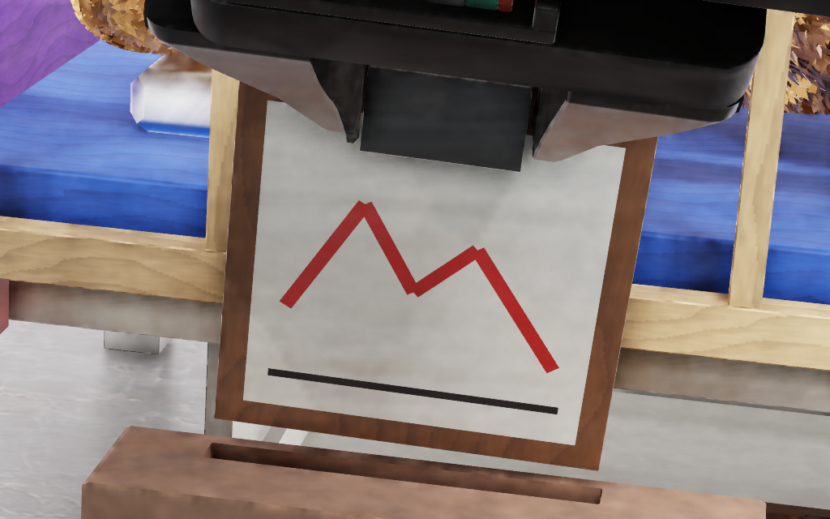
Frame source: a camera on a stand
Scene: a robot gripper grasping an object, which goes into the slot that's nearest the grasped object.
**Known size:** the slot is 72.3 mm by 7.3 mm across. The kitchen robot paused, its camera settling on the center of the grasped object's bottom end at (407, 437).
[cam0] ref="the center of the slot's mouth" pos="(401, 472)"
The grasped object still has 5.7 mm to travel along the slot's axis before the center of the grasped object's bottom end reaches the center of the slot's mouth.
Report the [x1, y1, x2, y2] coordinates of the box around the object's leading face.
[215, 404, 597, 471]
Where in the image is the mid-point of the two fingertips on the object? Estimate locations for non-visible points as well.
(447, 108)
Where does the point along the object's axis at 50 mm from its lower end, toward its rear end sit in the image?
(437, 196)
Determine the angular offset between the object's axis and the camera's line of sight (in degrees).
55.7 deg
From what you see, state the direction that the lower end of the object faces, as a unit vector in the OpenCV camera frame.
[-0.11, 0.86, 0.50]
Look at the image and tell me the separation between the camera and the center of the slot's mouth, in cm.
41.0 cm
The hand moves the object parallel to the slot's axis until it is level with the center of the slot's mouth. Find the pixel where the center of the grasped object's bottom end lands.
(405, 467)
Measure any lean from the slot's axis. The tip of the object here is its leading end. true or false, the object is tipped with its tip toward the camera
false
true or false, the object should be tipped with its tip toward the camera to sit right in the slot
true
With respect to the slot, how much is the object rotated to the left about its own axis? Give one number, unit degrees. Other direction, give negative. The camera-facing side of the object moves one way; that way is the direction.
-5.0
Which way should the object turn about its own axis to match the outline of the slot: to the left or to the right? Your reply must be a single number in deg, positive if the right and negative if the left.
-5.0
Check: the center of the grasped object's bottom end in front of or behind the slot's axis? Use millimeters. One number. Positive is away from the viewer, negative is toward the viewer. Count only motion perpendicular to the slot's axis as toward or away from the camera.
2.8
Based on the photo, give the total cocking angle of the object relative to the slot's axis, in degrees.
12.8 deg
